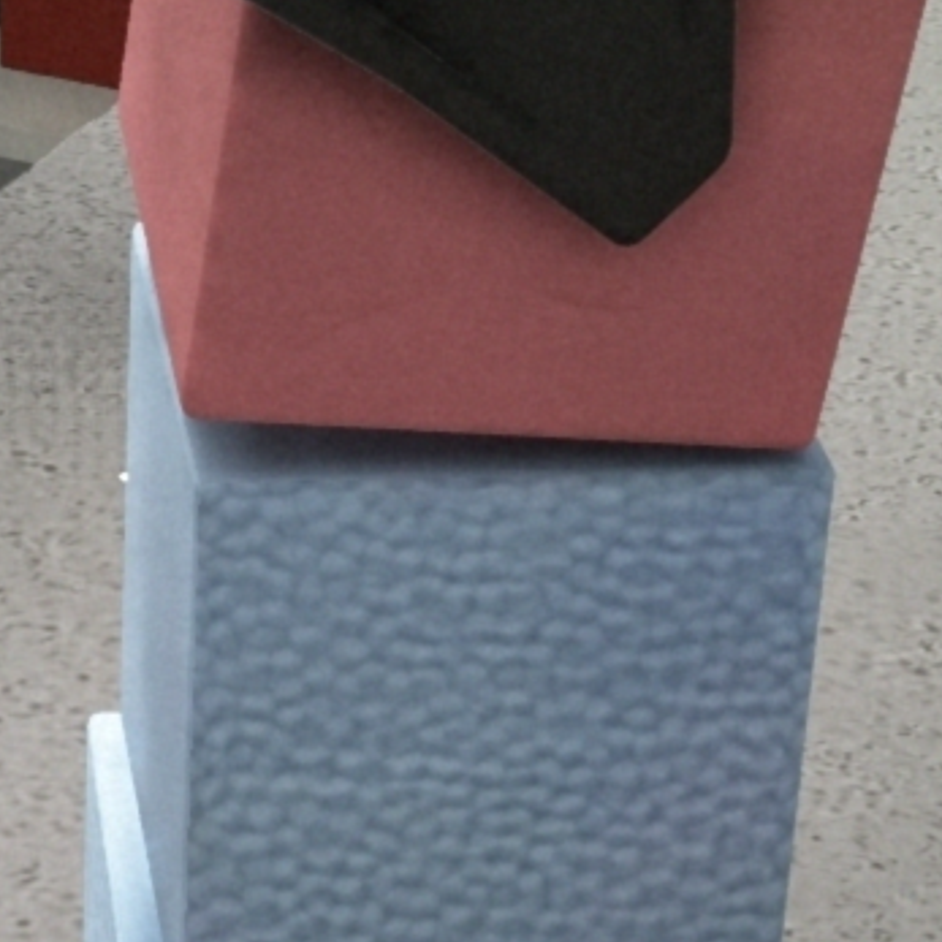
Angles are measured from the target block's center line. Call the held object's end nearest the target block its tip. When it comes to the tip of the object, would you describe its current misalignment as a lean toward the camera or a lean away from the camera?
Away
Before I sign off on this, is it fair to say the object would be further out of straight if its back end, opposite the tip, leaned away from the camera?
No
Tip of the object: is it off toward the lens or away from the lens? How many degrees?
Away from the lens, 6°
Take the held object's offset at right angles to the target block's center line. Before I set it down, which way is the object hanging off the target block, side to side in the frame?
Left
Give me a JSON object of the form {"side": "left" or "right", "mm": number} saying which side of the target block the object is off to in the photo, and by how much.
{"side": "left", "mm": 2}
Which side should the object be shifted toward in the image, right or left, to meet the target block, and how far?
Right, 2 mm
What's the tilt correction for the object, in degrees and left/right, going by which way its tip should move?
7° right
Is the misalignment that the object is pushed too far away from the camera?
No
